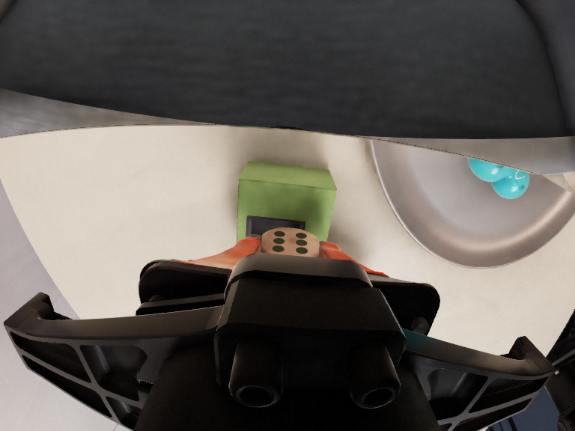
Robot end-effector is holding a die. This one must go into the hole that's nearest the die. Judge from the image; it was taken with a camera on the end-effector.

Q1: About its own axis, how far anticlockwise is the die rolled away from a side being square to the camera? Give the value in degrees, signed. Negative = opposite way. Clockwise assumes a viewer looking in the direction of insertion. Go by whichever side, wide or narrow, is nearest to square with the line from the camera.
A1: -3
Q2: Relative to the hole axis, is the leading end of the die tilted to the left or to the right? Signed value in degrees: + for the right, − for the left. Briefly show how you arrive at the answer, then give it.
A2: Leading end at (288, 250)
10 mm back along its center line: (288, 261)
If it were straight, that would be at (288, 261)
The difference has a component of 0.2 px to the left
At about 2.0 px/mm, that's 0.2 / 2.0 = 0.1 mm
Its rear end leans asin(0.1 / 10) = 1° that way, so its leading end points to the right
Final answer: 1
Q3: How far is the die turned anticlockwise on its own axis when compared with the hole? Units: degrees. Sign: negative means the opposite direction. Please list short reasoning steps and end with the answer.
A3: Across its leading end, its midline runs from (262, 248) to (314, 252)
Matched to the hole, that would run from (262, 247) to (314, 253)
So it's rolled about 2° anticlockwise
Final answer: 2
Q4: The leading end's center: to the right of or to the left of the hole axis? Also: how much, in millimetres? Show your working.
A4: Leading end at (288, 250), hole at (273, 244)
Gap along the axis ≈ 10.6 mm
Pushed straight in, it lands at (288, 239)
Its miss has a component of 14.7 px to the right
Scale that way ≈ 1.76 px/mm
Offset = 14.7 / 1.76 = 8.4 mm
Final answer: right, 8.4 mm
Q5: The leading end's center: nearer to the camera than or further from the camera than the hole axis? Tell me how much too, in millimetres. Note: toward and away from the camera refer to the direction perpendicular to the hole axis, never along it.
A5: nearer, 3.6 mm
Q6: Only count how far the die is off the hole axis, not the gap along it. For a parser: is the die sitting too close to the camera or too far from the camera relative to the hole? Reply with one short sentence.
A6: It is too close to the camera.
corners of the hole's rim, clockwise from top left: (248, 217), (303, 223), (296, 268), (246, 262)
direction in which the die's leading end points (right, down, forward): [0.02, -0.46, 0.89]
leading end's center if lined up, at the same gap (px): (272, 254)
